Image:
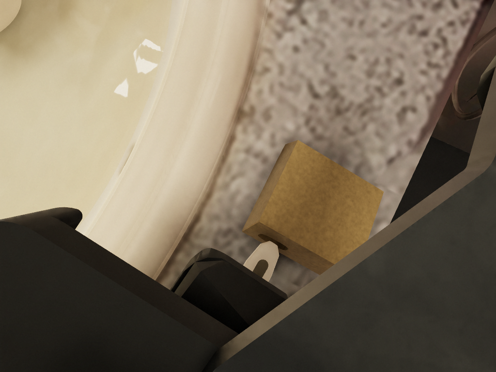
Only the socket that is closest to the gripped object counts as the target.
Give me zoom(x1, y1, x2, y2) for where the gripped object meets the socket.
zoom(220, 210, 320, 310)
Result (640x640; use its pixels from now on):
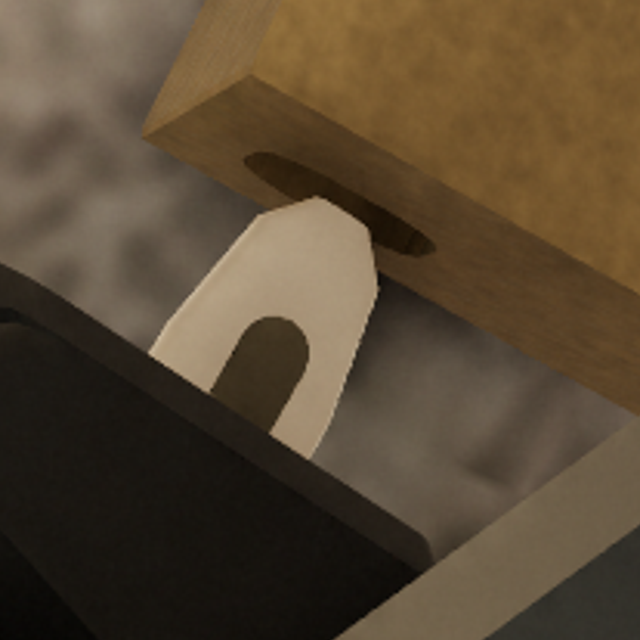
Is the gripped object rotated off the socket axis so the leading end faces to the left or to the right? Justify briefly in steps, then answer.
Leading end at x=341, y=213
10 mm back along its center line: x=263, y=346
If it were straight, that would be at x=278, y=352
The difference has a component of 16.4 px to the left
At about 15.63 px/mm, that's 16.4 / 15.63 = 1.0 mm
Its back end leans asin(1.0 / 10) = 6° that way, so its leading end points to the right
Final answer: right
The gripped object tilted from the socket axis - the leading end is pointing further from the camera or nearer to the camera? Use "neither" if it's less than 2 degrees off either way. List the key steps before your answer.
Leading end at x=341, y=213
10 mm back along its center line: x=263, y=346
If it were straight, that would be at x=278, y=352
The difference has a component of 3.3 px further from the camera
At about 3.07 px/mm, that's 3.3 / 3.07 = 1.1 mm
Its back end leans asin(1.1 / 10) = 6° that way, so its leading end points nearer to the camera
Final answer: nearer
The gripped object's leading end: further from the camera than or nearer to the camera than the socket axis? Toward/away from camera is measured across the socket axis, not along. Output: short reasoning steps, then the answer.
Leading end at x=341, y=213, socket at x=339, y=205
Gap along the axis ≈ 2.5 mm
Pushed straight in, it lands at x=355, y=180
Its miss has a component of 29.2 px nearer to the camera
Scale that way ≈ 4.0 px/mm
Offset = 29.2 / 4.0 = 7.3 mm
Final answer: nearer
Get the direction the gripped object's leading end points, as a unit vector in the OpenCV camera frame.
[0.52, -0.81, 0.26]
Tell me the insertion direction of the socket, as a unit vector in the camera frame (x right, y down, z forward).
[0.43, -0.82, 0.37]
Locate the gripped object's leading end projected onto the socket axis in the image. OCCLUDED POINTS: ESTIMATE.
x=324, y=236
